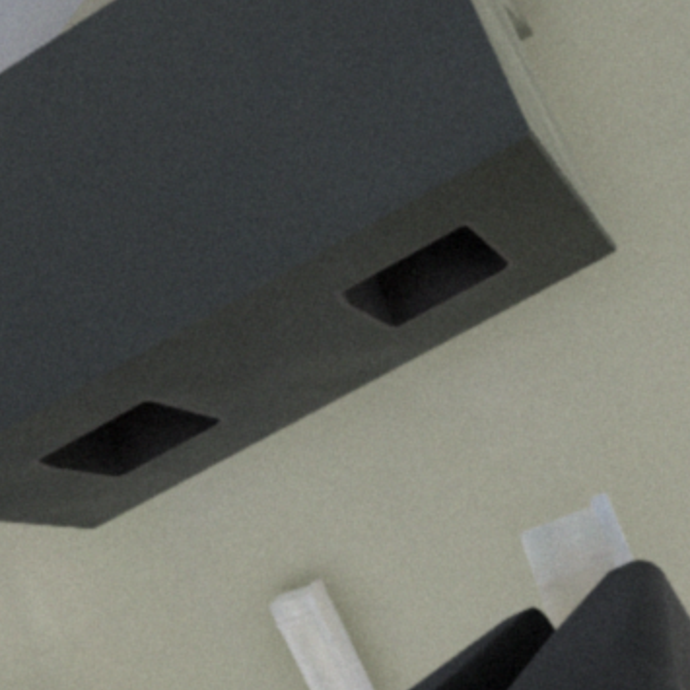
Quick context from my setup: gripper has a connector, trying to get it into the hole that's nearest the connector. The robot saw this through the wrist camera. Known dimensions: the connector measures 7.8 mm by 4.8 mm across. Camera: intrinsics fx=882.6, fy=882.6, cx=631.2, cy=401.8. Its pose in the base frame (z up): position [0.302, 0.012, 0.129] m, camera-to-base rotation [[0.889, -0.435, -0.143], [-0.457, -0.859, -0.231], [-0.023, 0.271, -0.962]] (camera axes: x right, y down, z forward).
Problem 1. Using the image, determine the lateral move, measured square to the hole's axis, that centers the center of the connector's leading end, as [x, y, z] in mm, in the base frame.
[-2.0, 2.4, 4.0]

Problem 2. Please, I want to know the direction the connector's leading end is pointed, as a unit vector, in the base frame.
[0.00, 0.84, -0.54]

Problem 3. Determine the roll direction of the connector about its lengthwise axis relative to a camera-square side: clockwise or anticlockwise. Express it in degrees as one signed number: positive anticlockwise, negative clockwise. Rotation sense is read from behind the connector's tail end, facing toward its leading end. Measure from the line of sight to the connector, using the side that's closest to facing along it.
-3

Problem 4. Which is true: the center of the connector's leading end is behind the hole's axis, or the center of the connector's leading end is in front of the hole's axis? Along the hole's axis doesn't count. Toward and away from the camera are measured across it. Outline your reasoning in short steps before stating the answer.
Leading end at [562, 515], hole at [427, 280]
Gap along the axis ≈ 22.8 mm
Pushed straight in, it lands at [470, 287]
Its miss has a component of 21.3 px away from the viewer
Scale that way ≈ 5.5 px/mm
Offset = 21.3 / 5.5 = 3.9 mm
Final answer: behind

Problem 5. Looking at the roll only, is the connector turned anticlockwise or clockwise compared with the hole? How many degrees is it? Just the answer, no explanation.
19° clockwise

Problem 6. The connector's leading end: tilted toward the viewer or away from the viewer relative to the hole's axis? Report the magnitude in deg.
2° away
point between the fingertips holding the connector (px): [617, 654]
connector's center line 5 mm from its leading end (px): [583, 571]
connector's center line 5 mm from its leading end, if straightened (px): [584, 570]
